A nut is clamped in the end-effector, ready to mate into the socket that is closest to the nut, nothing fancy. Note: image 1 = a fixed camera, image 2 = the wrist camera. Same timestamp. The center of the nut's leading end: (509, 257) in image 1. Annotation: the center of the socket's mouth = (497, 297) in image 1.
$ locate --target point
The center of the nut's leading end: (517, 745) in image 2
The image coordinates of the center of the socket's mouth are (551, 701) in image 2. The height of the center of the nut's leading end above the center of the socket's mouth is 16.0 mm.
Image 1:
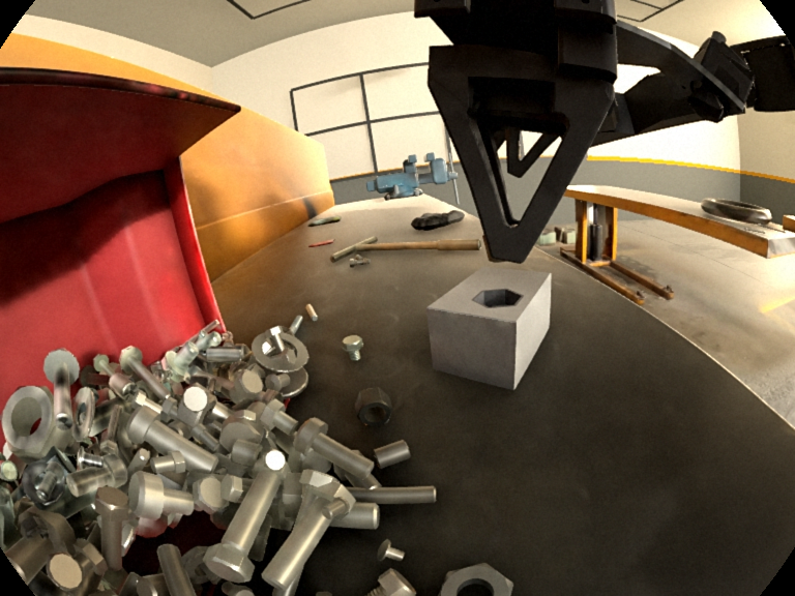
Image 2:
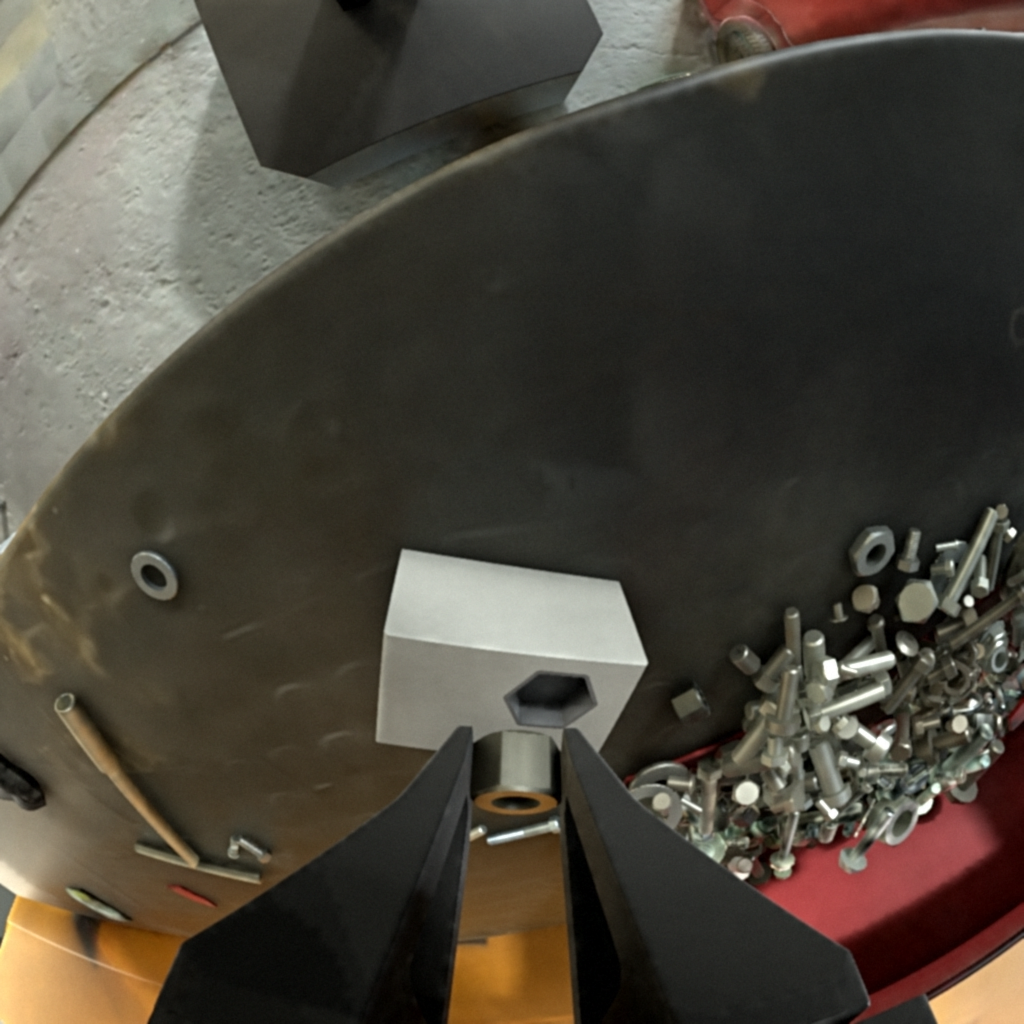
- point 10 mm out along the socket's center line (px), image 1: (497, 276)
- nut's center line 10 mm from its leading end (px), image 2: (516, 788)
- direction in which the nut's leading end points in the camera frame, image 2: [0.02, -0.65, 0.76]
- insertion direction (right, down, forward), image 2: [-0.05, -0.49, 0.87]
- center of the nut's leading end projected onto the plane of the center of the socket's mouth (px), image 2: (513, 691)
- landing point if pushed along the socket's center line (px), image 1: (510, 290)
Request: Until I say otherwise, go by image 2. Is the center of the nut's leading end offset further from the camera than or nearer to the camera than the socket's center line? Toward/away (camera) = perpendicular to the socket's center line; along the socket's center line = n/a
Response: nearer
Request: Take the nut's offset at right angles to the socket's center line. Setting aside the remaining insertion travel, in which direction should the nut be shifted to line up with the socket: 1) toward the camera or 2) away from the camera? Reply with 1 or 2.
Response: 2
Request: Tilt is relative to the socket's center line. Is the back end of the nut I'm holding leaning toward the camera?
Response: No.
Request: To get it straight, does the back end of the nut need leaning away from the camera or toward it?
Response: Toward the camera
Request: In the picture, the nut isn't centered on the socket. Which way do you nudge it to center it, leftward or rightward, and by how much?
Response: Rightward, 8.8 mm
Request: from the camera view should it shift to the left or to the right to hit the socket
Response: to the right
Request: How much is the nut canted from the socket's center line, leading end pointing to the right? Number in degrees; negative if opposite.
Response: +5.4
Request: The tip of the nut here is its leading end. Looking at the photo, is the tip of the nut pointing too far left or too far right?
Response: It's pointing too far right.
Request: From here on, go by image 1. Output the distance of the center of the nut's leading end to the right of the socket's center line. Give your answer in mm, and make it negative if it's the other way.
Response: +5.9
